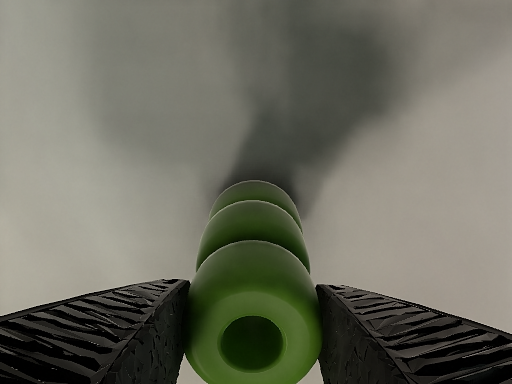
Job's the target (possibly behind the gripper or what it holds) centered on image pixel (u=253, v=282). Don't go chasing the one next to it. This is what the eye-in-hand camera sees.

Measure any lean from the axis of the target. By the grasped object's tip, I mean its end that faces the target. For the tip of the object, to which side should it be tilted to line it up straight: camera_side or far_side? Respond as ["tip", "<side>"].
["tip", "camera_side"]
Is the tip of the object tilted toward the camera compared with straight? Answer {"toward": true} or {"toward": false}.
{"toward": false}
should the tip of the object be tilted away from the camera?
no
